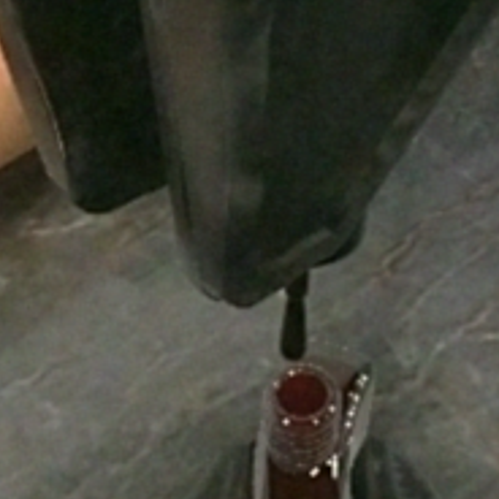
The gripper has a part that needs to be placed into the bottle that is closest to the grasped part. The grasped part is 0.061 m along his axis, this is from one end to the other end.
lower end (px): (292, 353)
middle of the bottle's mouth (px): (301, 394)
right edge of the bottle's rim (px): (327, 392)
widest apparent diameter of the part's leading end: 28 px
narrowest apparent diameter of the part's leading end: 22 px
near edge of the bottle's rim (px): (303, 416)
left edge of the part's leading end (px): (278, 353)
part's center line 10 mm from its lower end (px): (294, 305)
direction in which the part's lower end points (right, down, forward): [-0.04, 0.52, 0.85]
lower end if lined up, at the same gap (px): (300, 360)
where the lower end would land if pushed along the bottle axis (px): (294, 387)
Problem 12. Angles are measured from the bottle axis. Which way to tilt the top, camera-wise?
Toward the camera.
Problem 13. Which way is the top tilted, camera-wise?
Away from the camera.
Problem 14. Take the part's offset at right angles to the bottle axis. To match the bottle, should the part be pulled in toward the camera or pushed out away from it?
Pulled in
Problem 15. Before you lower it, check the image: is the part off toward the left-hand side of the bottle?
Yes
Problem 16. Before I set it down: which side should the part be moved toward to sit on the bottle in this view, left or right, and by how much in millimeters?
Right, 1.0 millimeters
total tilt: 5 degrees
